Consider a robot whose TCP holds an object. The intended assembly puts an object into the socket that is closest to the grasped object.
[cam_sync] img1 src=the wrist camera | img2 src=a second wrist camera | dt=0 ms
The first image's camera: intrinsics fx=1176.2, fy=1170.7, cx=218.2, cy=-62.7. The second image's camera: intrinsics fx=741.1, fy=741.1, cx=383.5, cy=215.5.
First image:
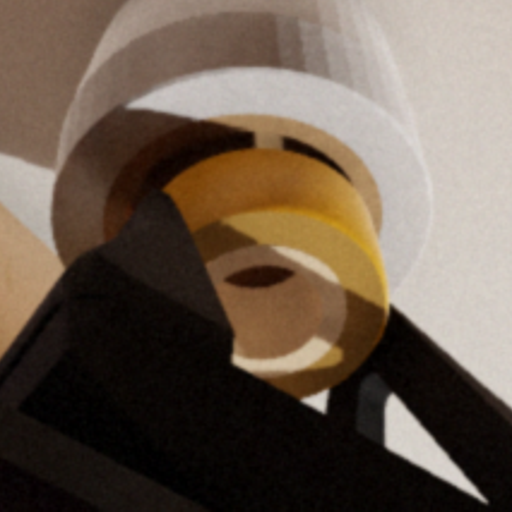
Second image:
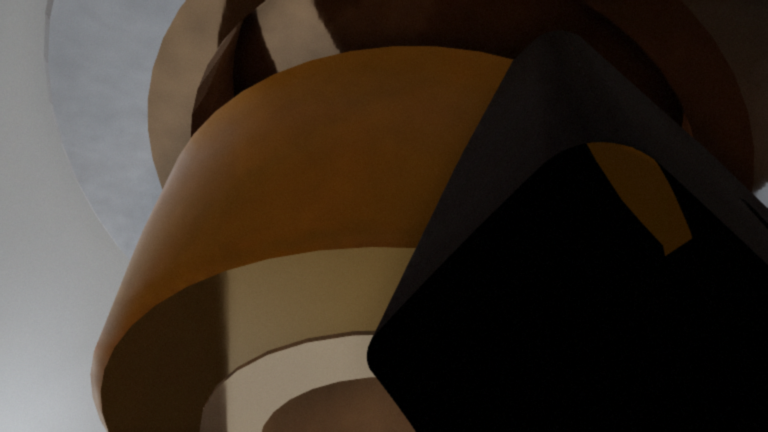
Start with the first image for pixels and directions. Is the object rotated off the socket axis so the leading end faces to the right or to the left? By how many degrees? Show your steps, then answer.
Leading end at (256, 244)
10 mm back along its center line: (260, 280)
If it were straight, that would be at (259, 285)
The difference has a component of 0.8 px to the right
At about 5.72 px/mm, that's 0.8 / 5.72 = 0.1 mm
Its rear end leans asin(0.1 / 10) = 1° that way, so its leading end points to the left
Answer: Left, 1 degree
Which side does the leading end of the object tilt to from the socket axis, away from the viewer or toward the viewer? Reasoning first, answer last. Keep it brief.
Leading end at (256, 244)
10 mm back along its center line: (260, 280)
If it were straight, that would be at (259, 285)
The difference has a component of 4.8 px toward the viewer
At about 4.12 px/mm, that's 4.8 / 4.12 = 1.2 mm
Its rear end leans asin(1.2 / 10) = 7° that way, so its leading end points away from the viewer
Answer: Away
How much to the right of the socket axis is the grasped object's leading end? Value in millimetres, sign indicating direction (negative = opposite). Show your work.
Leading end at (256, 244), socket at (243, 224)
Gap along the axis ≈ 5.5 mm
Pushed straight in, it lands at (254, 223)
Its miss has a component of 11.6 px to the right
Scale that way ≈ 5.36 px/mm
Offset = 11.6 / 5.36 = 2.2 mm
Answer: 2.2
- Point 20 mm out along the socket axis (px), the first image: (248, 306)
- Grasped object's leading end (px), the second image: (418, 259)
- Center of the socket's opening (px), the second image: (429, 199)
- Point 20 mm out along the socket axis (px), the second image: (387, 387)
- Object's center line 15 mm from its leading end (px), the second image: (409, 414)
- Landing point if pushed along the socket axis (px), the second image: (427, 217)
